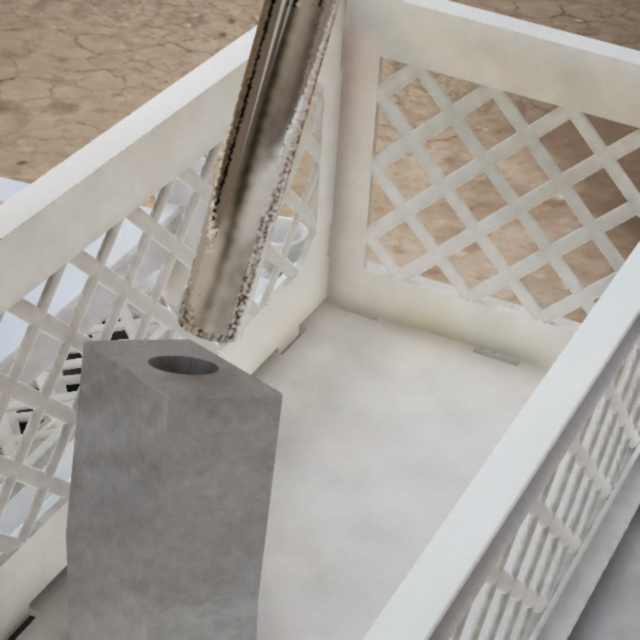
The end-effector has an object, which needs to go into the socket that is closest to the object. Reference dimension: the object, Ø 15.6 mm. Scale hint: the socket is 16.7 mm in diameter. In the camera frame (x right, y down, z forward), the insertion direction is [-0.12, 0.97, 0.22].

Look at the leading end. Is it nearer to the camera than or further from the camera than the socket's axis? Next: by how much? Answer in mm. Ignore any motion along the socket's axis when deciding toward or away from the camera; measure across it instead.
Nearer, 3.3 mm

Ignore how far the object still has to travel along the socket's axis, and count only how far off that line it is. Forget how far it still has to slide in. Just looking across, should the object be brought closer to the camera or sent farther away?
farther away

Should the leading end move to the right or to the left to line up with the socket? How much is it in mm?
Left, 5.2 mm

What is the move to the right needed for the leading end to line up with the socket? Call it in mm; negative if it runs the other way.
-5.2

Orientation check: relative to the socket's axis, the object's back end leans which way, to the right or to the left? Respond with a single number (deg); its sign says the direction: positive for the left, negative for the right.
-9

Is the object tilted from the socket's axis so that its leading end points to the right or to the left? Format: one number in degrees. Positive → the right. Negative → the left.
-9

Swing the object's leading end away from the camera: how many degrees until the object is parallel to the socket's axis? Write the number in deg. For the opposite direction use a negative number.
-11

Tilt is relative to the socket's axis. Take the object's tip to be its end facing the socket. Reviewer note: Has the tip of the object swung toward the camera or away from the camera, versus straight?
The tip has swung 11° away from the camera.

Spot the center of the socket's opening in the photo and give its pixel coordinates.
[183, 365]

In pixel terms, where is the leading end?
[210, 327]

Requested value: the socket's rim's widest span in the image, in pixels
72 px

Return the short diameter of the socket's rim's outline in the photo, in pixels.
18 px

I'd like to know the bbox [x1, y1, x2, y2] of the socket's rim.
[147, 355, 219, 374]

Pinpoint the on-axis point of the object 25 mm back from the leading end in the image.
[237, 229]

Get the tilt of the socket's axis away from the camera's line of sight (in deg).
76°

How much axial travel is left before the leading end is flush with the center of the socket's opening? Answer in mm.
10.6 mm

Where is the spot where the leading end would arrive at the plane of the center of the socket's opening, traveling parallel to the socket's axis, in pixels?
[205, 370]

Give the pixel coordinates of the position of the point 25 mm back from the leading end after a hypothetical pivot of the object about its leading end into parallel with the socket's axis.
[221, 220]

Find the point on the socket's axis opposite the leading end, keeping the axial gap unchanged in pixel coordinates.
[188, 321]

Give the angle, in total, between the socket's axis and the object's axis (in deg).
14°
